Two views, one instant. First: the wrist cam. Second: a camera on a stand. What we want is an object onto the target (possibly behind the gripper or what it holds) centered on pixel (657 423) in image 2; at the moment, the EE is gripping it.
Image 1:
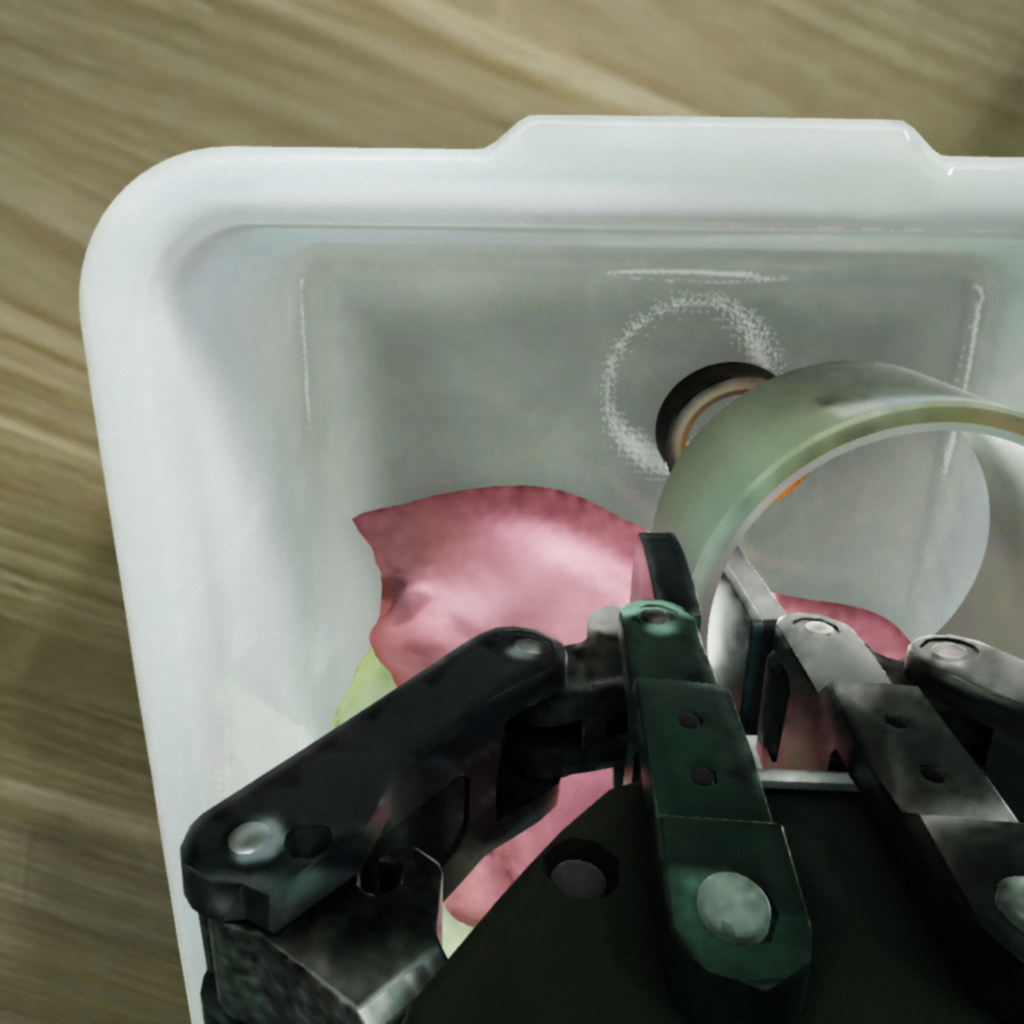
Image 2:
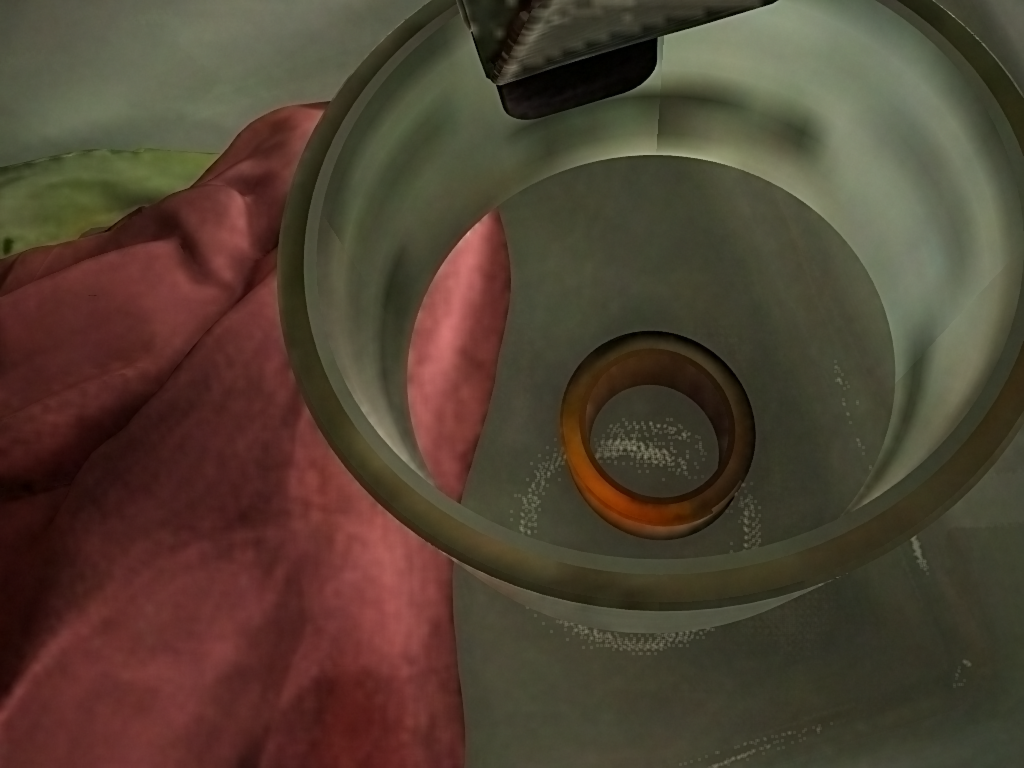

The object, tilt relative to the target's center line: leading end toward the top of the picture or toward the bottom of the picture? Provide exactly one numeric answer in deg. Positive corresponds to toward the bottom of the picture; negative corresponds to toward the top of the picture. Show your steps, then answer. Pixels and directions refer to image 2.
Leading end at (643, 358)
30 mm back along its center line: (649, 278)
If it were straight, that would be at (646, 279)
The difference has a component of 1.3 px toward the top of the picture
At about 7.17 px/mm, that's 1.3 / 7.17 = 0.2 mm
Its rear end leans asin(0.2 / 30) = 0° that way
Answer: 0
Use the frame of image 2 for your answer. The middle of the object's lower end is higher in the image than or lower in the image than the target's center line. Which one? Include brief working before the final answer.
Leading end at (643, 358), target at (657, 423)
Gap along the axis ≈ 65.5 mm
Pushed straight on, it lands at (639, 454)
Its miss has a component of 30.2 px toward the bottom of the picture
Scale that way ≈ 4.21 px/mm
Offset = 30.2 / 4.21 = 7.2 mm
Answer: lower
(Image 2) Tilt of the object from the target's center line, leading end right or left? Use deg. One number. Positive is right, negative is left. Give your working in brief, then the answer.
Leading end at (643, 358)
30 mm back along its center line: (649, 278)
If it were straight, that would be at (646, 279)
The difference has a component of 2.5 px right
At about 7.94 px/mm, that's 2.5 / 7.94 = 0.3 mm
Its rear end leans asin(0.3 / 30) = 1° that way, so its leading end points left
Answer: -1
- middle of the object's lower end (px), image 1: (828, 542)
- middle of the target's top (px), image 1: (742, 444)
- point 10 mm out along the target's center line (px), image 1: (750, 453)
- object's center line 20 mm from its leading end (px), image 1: (858, 576)
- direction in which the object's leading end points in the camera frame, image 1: [0.03, -0.33, 0.94]
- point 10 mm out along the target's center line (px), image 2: (659, 411)
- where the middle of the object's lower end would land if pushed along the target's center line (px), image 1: (758, 464)
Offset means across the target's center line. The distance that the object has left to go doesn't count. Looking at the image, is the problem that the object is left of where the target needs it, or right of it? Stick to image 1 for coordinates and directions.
It's right of it.
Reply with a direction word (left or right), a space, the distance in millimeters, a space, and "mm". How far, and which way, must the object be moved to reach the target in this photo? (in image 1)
left 5.5 mm
